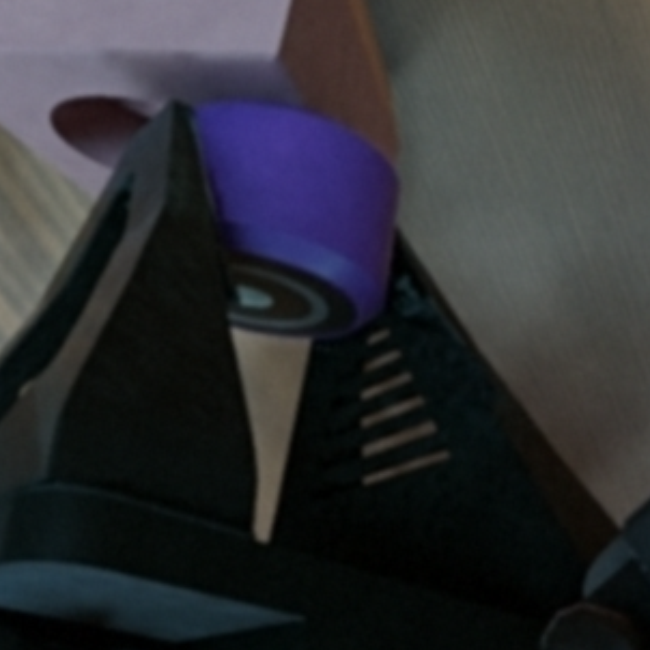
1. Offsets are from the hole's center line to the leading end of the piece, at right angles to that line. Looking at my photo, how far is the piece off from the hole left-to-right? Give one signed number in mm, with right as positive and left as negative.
+22.7 mm

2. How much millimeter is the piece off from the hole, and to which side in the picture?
22.7 mm to the right

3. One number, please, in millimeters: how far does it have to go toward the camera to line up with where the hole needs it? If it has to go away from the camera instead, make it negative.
-19.5 mm

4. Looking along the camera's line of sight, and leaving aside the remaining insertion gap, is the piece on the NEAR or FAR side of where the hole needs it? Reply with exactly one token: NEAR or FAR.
NEAR

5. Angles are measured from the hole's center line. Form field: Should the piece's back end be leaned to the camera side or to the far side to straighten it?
The back end should be leaned 7° to the far side.
